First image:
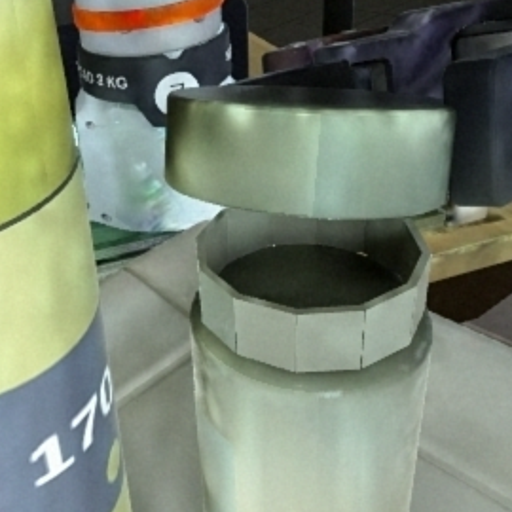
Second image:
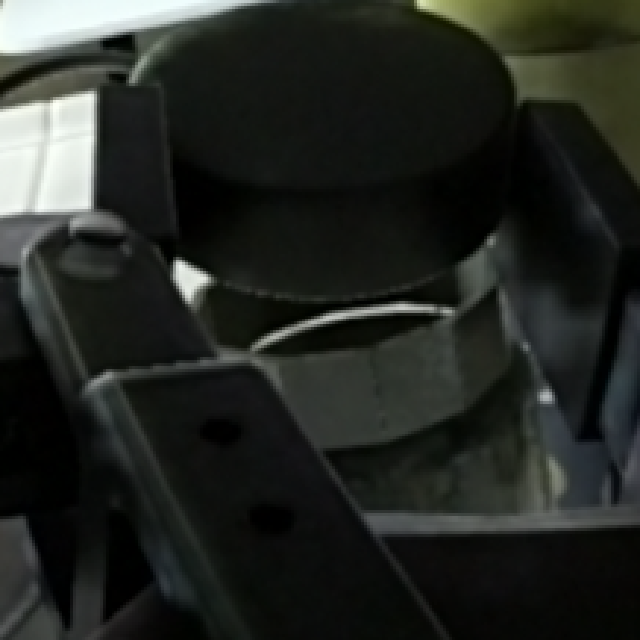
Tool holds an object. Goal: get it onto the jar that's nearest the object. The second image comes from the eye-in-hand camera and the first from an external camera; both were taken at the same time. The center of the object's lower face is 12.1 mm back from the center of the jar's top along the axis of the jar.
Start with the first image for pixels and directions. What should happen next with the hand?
Swing the object's rear end 4° to the left and 18° toward the viewer, pivoting on its bottom. Move the object 0.15 cm to the right and 0.18 cm away from the viewer. Then slide it straight on.
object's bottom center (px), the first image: (299, 186)
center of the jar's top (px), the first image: (307, 244)
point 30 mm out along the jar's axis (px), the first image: (311, 74)
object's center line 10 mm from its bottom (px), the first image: (304, 123)
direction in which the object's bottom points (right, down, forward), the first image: [-0.02, 0.97, 0.26]
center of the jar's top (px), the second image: (341, 286)
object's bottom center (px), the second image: (322, 186)
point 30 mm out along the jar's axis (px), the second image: (295, 45)
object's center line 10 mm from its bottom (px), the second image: (321, 114)
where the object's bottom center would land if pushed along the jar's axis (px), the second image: (340, 279)
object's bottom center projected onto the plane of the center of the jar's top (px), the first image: (298, 249)
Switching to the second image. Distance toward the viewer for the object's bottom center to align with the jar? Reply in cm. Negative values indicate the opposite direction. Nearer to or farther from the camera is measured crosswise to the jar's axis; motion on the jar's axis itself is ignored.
0.23
